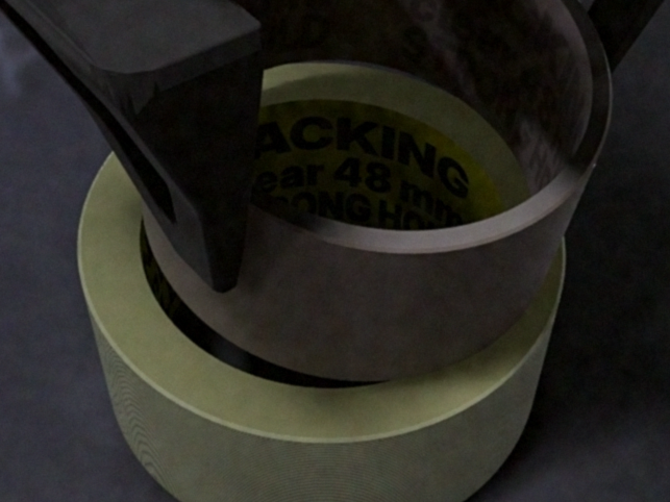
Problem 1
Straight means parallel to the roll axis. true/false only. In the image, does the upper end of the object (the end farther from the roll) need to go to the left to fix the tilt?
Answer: true
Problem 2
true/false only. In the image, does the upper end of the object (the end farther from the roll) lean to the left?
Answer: false
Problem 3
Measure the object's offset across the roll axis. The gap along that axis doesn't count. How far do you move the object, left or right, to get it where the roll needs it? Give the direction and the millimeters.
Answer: 4.9 mm left
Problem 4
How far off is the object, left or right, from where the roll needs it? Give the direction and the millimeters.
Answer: 4.9 mm right
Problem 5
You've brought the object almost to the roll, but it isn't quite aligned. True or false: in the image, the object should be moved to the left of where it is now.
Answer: True
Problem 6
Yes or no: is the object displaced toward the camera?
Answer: No
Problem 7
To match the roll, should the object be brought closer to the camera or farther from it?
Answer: Closer
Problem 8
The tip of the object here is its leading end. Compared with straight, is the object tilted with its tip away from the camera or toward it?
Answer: It's tilted with its tip away from the camera.
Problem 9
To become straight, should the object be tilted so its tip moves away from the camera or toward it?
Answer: It should be tilted so its tip moves toward the camera.
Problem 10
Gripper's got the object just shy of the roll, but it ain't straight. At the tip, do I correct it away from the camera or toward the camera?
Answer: Toward
